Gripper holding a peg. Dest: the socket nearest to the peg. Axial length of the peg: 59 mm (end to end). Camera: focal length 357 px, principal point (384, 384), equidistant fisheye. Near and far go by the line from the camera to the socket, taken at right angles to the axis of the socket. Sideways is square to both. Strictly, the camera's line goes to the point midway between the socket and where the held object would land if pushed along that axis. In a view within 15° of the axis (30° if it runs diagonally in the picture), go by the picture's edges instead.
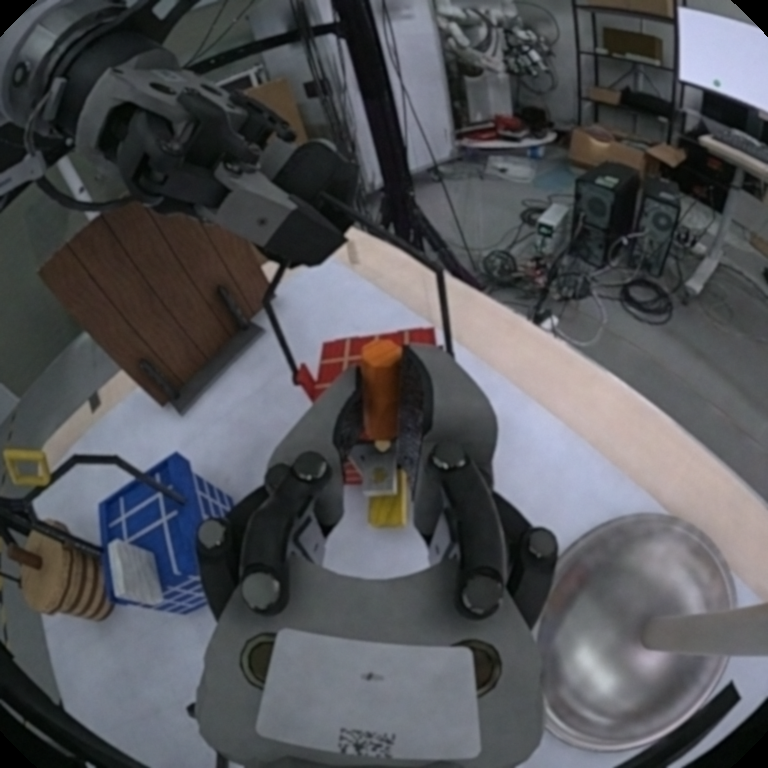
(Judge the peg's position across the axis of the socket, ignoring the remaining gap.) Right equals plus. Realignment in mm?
-8 mm

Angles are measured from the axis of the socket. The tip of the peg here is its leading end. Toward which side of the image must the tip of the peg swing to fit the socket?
Right

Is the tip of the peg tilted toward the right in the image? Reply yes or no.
no

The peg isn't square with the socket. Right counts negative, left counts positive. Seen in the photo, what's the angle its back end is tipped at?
-13°
